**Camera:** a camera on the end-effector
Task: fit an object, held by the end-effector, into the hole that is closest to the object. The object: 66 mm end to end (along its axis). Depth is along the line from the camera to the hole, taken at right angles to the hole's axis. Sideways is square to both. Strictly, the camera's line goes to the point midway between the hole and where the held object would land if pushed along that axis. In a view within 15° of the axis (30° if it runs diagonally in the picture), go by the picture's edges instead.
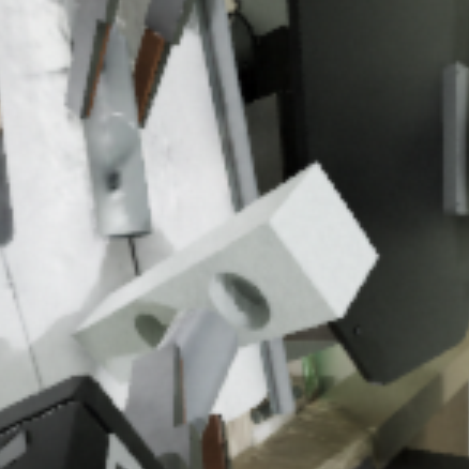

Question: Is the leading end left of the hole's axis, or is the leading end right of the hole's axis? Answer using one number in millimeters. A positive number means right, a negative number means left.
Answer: -2.2

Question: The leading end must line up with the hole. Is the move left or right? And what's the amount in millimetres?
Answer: 2.2 mm right

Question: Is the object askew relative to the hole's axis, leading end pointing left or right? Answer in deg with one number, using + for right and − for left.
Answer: -8

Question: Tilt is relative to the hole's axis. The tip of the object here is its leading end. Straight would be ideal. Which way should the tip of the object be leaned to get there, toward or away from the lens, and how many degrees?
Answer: Toward the lens, 13°

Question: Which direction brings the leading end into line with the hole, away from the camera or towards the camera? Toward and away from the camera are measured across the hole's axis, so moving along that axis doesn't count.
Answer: Towards
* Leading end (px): [205, 336]
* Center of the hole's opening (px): [238, 302]
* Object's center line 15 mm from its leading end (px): [193, 361]
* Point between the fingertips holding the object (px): [181, 394]
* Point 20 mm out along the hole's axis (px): [213, 335]
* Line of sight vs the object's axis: 44°
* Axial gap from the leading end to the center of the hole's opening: 17.6 mm
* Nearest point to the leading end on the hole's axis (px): [216, 331]
